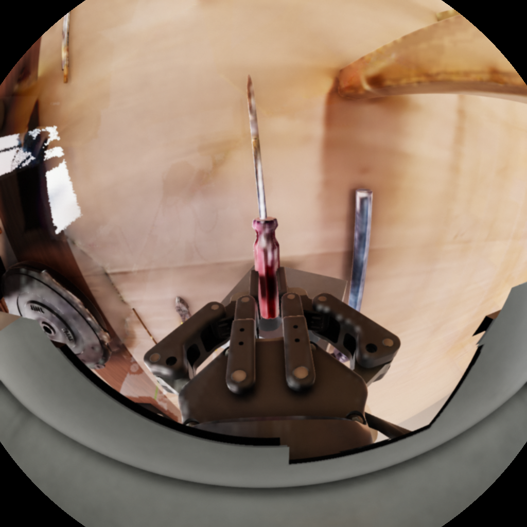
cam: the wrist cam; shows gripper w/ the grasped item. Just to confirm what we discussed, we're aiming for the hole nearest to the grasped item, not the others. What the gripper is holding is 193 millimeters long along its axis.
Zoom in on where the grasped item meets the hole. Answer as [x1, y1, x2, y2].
[200, 220, 320, 340]
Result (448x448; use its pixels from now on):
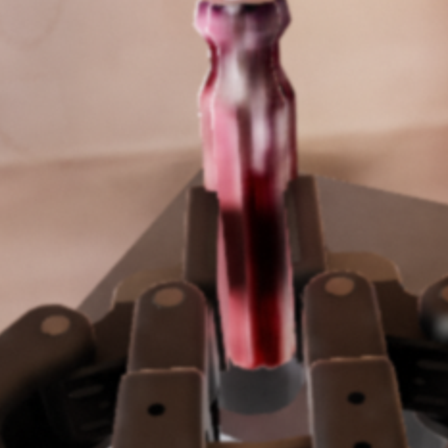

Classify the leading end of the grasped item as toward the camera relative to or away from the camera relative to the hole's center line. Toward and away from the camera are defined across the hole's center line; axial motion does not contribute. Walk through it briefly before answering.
Leading end at (260, 352), hole at (254, 377)
Gap along the axis ≈ 3.0 mm
Pushed straight in, it lands at (261, 360)
Its miss has a component of 16.7 px away from the camera
Scale that way ≈ 3.15 px/mm
Offset = 16.7 / 3.15 = 5.3 mm
So: Away

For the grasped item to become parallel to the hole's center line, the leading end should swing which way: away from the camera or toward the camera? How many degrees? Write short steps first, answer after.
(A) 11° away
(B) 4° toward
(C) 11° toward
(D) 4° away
Leading end at (260, 352)
50 mm back along its center line: (248, 157)
If it were straight, that would be at (247, 180)
The difference has a component of 26.8 px away from the camera
At about 2.81 px/mm, that's 26.8 / 2.81 = 9.5 mm
Its tail end leans asin(9.5 / 50) = 11° that way, so its leading end points toward the camera
So: A

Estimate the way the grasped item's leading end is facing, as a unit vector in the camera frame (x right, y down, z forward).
[0.07, 0.92, 0.39]

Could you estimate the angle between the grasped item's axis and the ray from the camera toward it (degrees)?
53°

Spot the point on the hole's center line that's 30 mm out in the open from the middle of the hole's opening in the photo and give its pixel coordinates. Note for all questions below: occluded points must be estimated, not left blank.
(246, 284)
